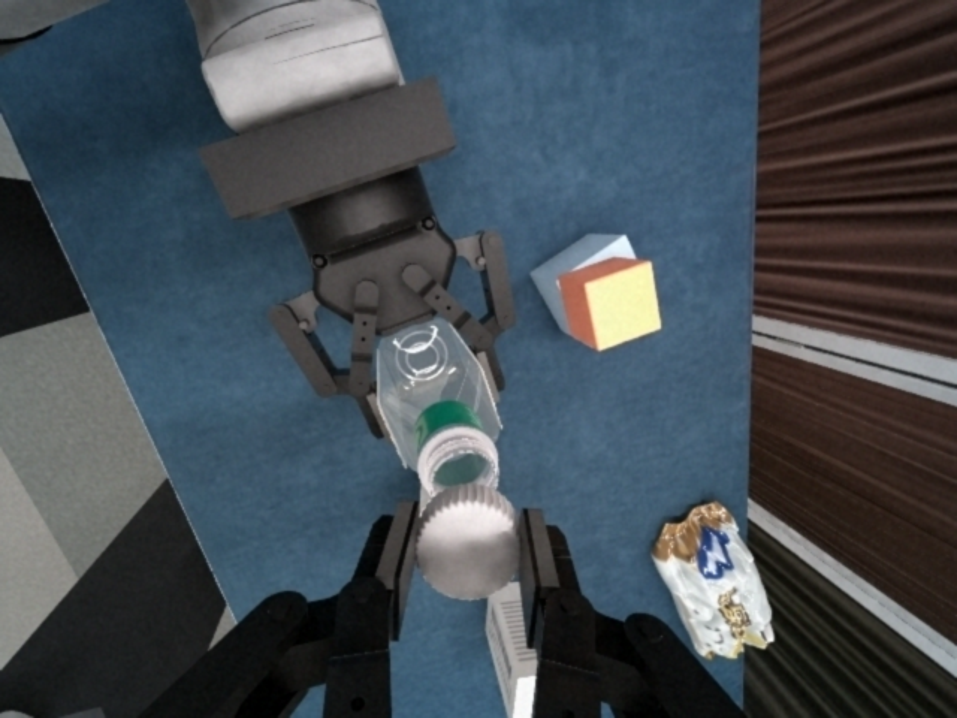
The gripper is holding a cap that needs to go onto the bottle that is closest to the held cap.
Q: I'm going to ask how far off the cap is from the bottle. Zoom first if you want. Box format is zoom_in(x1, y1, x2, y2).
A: zoom_in(360, 420, 560, 620)
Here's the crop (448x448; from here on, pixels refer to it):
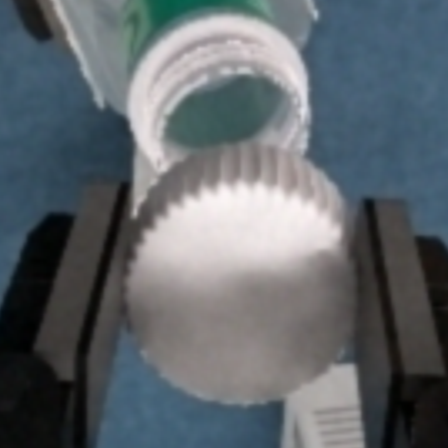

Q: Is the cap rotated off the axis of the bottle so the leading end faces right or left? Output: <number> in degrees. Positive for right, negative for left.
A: 9

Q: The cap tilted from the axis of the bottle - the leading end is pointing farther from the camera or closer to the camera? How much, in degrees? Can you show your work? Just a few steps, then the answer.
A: If it were straight, the cap would be seen about 39° from end-on
It's seen about 30° from end-on
Its tail end leans 39 - 30 = 9° closer to the camera, so its leading end points farther from the camera
So: 9° farther

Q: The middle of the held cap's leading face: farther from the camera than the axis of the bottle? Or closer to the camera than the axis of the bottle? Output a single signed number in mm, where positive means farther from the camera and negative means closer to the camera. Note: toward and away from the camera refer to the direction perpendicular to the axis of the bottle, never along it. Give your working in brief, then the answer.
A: Leading end at (243, 247), bottle at (232, 138)
Gap along the axis ≈ 31.6 mm
Pushed straight on, it lands at (212, 140)
Its miss has a component of 5.0 px closer to the camera
Scale that way ≈ 4.53 px/mm
Offset = 5.0 / 4.53 = 1.1 mm
So: -1.1
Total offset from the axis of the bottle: 3.9 mm
